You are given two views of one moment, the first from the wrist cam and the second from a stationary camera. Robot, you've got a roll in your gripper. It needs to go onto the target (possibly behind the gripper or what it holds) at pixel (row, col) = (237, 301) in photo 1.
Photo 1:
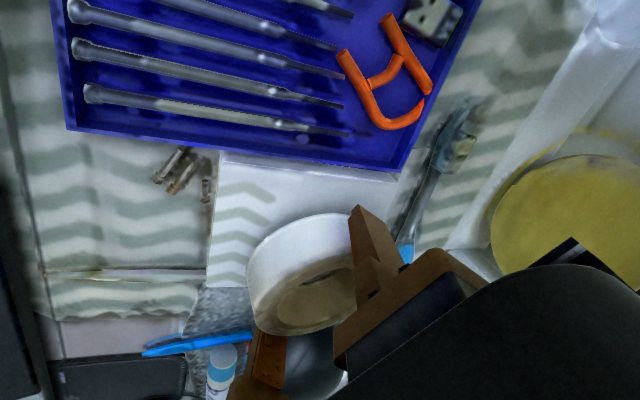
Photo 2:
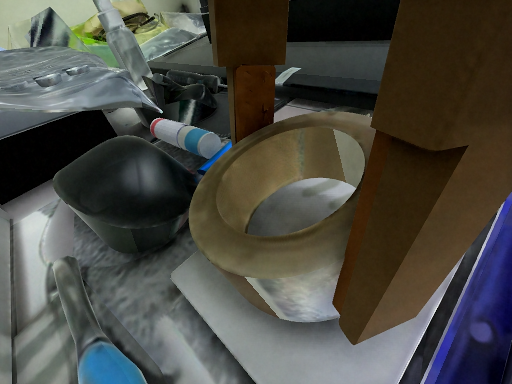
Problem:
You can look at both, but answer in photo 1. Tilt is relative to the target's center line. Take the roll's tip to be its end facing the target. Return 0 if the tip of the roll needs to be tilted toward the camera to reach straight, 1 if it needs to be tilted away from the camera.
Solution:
1
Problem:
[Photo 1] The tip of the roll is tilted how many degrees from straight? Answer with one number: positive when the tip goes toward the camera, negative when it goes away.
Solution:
+10°
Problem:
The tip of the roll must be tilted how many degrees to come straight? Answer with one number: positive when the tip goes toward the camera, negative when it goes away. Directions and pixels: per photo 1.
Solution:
-10°
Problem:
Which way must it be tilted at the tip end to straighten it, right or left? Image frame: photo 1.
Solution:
right
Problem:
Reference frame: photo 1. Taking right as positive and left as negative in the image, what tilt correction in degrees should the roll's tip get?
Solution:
3°
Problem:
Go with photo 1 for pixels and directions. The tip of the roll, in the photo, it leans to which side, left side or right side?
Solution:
left
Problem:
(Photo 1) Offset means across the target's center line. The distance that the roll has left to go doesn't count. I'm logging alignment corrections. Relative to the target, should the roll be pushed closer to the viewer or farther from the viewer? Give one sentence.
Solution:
It should be pushed closer to the viewer.
